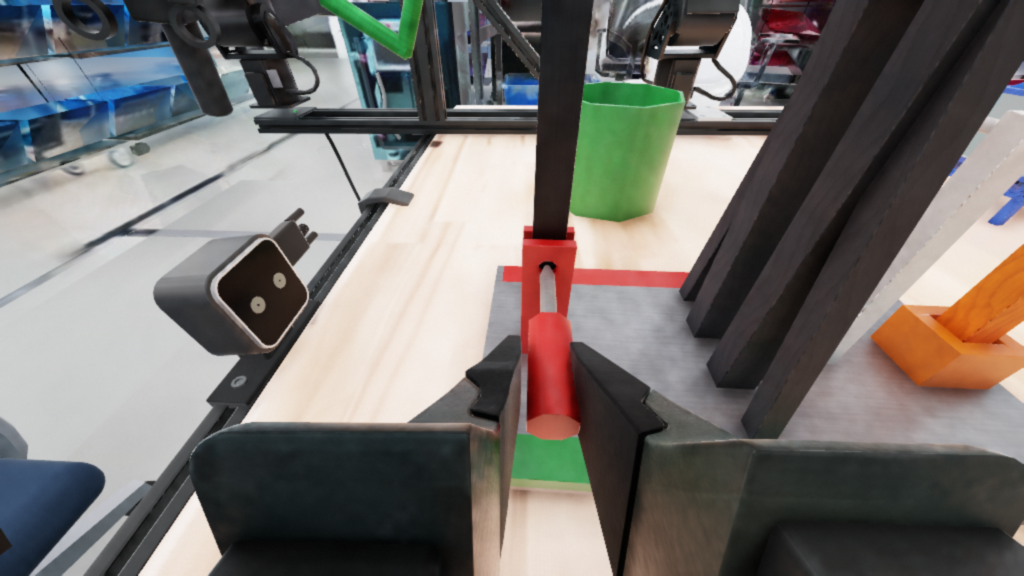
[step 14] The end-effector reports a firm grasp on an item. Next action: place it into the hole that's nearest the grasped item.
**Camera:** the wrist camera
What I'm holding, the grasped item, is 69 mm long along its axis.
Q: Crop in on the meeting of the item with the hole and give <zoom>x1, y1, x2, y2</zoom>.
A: <zoom>500, 230, 600, 330</zoom>
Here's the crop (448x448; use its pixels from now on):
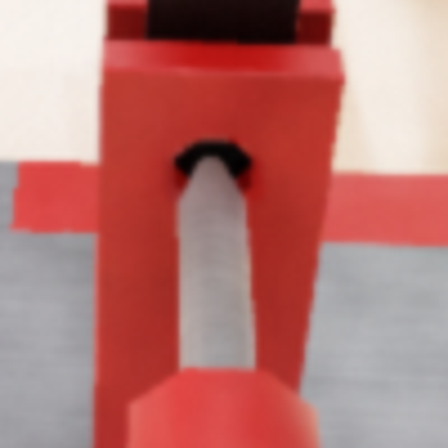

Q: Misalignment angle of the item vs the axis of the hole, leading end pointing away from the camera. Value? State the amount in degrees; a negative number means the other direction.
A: -1

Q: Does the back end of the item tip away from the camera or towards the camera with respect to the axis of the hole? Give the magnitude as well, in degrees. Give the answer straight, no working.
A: Away, 1°

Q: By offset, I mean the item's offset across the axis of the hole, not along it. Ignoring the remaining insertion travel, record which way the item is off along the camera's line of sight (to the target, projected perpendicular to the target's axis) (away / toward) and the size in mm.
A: Toward, 3 mm

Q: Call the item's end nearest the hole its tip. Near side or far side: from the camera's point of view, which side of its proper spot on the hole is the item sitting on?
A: Near side

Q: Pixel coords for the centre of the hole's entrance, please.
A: (213, 178)

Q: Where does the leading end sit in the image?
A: (210, 166)

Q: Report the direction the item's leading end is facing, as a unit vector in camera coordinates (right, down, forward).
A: [0.05, -0.66, 0.75]

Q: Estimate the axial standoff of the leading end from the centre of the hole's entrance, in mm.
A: 2 mm

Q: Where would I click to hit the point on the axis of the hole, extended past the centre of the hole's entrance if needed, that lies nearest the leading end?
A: (213, 188)

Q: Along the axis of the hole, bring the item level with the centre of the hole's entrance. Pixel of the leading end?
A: (210, 156)
